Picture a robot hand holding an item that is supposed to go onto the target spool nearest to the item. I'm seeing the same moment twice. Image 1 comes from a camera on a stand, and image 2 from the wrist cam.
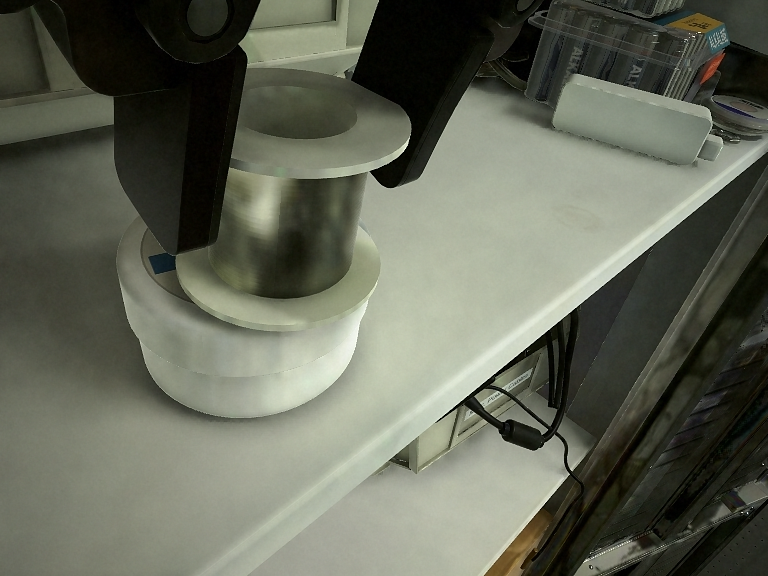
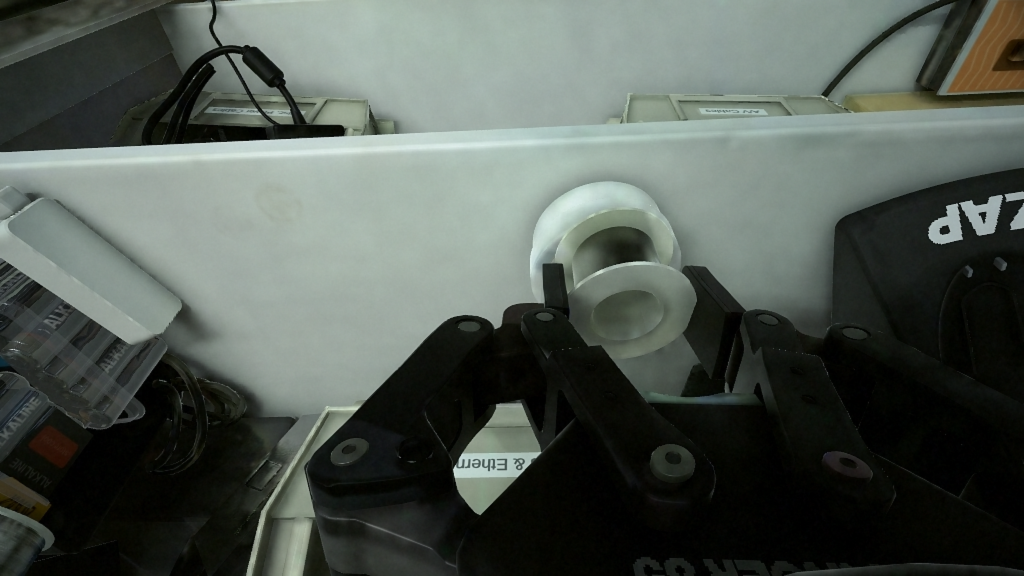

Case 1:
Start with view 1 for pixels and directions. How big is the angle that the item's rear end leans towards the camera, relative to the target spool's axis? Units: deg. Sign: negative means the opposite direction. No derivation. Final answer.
0
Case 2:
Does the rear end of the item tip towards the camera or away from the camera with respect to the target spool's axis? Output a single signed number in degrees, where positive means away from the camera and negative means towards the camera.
0
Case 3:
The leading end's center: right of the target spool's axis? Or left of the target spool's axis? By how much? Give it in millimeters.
Right, 6 mm
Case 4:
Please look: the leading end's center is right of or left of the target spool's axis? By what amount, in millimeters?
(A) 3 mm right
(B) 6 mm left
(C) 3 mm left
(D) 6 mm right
D
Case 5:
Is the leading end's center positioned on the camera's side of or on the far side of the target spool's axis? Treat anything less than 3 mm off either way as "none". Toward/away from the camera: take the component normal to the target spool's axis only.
Camera's side
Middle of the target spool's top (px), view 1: [252, 238]
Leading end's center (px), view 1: [281, 259]
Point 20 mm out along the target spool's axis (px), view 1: [252, 156]
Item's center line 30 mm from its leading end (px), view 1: [287, 124]
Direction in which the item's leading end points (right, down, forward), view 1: [-0.15, 0.78, 0.61]
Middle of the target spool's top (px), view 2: [604, 277]
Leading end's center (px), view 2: [612, 256]
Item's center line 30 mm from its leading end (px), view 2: [625, 312]
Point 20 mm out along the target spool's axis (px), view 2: [612, 313]
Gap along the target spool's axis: 2 mm
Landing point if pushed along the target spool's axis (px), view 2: [611, 253]
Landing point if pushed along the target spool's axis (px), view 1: [281, 267]
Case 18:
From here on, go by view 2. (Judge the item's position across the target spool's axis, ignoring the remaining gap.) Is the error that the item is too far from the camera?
No
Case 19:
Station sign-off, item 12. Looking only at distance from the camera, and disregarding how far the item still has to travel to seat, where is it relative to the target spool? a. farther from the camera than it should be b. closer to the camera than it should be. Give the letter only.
b
